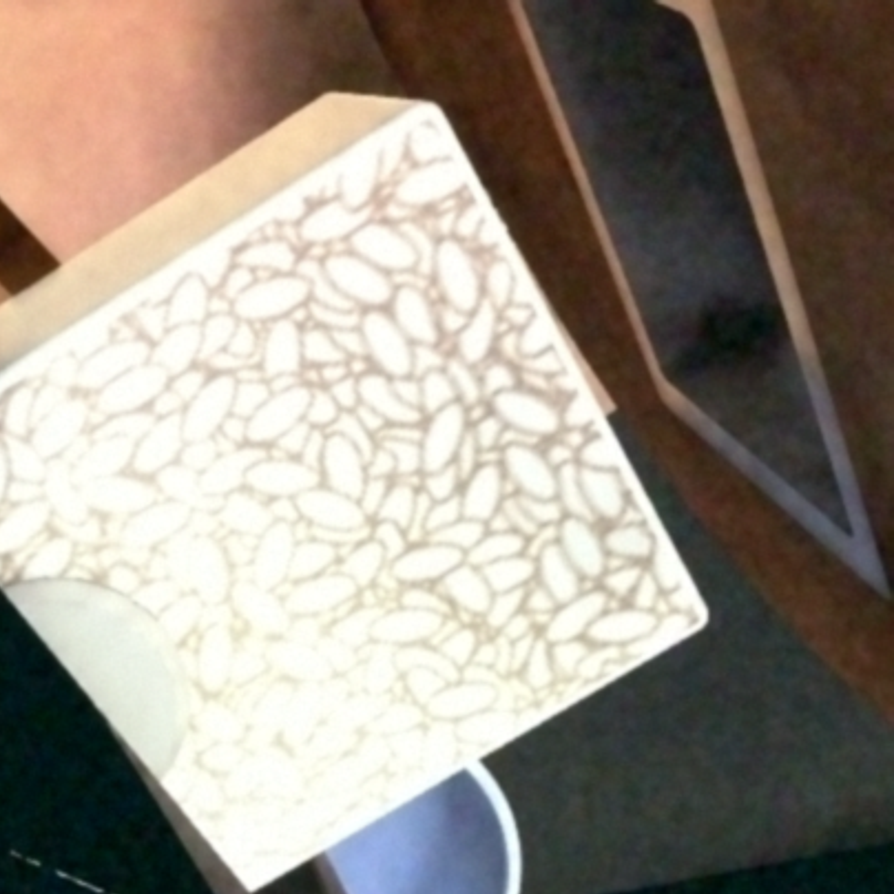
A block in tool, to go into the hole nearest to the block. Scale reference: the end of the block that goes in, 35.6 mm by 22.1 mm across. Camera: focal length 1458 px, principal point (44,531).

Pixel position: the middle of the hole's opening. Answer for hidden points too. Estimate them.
(674,236)

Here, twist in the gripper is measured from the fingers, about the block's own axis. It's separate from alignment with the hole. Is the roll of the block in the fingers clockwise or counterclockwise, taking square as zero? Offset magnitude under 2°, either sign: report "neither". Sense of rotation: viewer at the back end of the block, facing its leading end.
counterclockwise

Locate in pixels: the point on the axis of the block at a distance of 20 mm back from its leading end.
(240,509)

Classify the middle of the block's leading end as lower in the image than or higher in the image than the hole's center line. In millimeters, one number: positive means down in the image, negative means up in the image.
0.5

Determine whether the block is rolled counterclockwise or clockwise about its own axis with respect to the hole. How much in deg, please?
14.8° counterclockwise

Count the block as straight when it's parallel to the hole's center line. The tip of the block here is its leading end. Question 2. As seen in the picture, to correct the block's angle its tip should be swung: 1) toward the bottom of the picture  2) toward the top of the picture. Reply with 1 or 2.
1

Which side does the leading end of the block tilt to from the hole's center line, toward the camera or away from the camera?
away

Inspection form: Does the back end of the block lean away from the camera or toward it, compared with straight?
The back end leans 1.6° toward the camera.

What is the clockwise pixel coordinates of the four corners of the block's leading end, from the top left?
(334,85), (437,92), (719,624), (571,512)

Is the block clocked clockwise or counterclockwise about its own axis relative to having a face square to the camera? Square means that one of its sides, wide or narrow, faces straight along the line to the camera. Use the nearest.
clockwise

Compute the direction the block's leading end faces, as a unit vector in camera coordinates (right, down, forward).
[0.84, -0.53, -0.13]

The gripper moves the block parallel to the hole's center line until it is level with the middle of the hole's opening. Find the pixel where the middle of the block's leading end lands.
(677,245)

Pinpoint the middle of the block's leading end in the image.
(515,338)

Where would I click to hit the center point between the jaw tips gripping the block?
(36,612)
